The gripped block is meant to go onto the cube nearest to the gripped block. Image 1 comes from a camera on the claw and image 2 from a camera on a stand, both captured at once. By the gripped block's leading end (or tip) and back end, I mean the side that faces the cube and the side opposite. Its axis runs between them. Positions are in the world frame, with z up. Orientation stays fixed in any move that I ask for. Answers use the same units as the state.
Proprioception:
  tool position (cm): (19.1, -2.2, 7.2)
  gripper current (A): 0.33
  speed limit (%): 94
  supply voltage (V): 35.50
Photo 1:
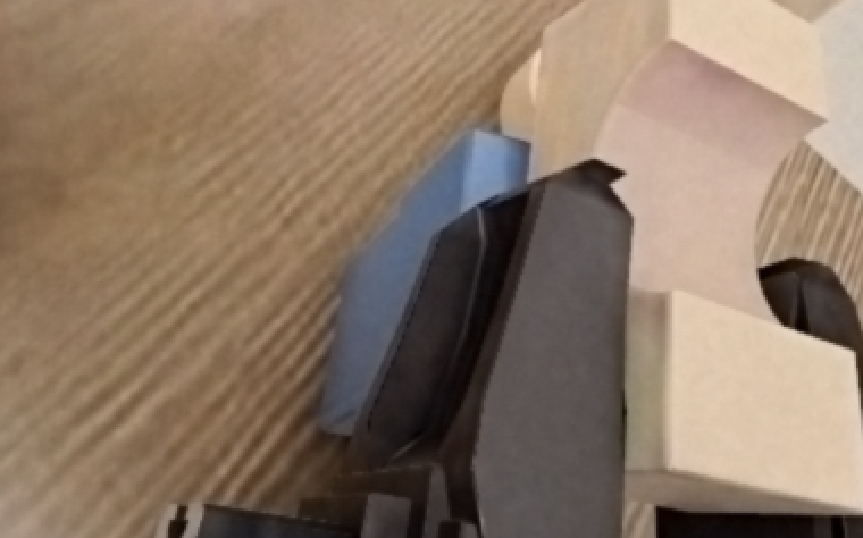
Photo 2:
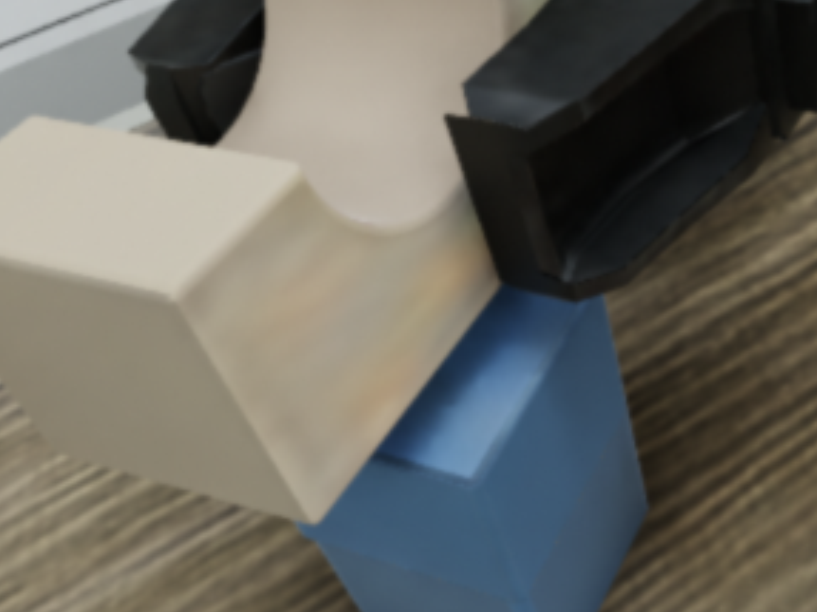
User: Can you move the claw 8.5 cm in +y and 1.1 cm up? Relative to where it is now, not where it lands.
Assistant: (0.0, 8.5, 1.1)
